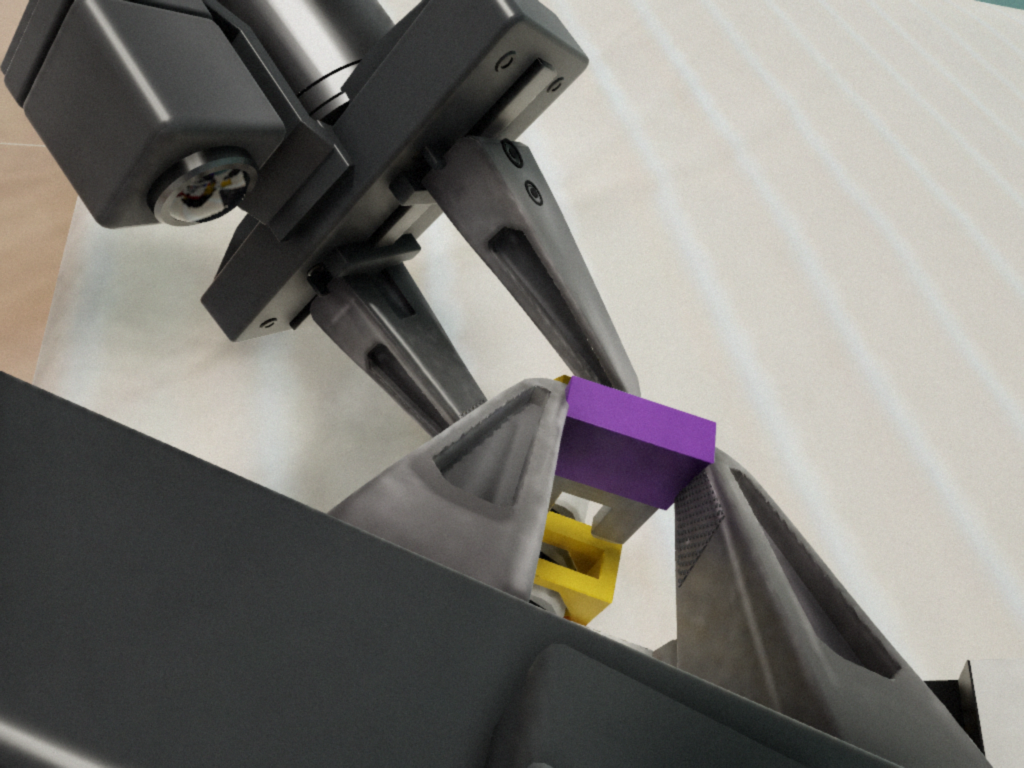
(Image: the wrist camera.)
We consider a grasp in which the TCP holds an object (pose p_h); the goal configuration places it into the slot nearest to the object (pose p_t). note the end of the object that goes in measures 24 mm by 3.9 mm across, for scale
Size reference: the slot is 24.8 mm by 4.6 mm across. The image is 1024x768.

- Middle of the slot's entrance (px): (546, 544)
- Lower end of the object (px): (564, 524)
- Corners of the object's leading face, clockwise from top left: (514, 501), (617, 534), (615, 546), (511, 513)
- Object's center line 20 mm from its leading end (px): (595, 482)
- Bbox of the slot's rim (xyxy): [486, 511, 604, 579]
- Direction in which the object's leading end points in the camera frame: [-0.21, 0.55, 0.80]
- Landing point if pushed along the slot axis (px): (557, 533)
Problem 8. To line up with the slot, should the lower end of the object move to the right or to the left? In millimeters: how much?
Left, 2.6 mm
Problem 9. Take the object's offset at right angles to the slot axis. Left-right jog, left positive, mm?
2.6 mm
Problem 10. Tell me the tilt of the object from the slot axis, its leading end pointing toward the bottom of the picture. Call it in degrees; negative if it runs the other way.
-1
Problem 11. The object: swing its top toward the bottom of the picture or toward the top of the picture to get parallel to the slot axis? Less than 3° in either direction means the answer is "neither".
neither
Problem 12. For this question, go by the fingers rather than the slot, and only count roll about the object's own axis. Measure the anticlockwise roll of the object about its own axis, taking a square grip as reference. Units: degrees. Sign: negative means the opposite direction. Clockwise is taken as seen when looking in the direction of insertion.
7
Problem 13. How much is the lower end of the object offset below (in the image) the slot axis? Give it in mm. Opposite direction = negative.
-2.7
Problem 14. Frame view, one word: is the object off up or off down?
up
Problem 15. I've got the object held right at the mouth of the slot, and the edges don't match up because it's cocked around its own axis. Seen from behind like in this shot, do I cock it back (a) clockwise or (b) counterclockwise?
a
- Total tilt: 1°
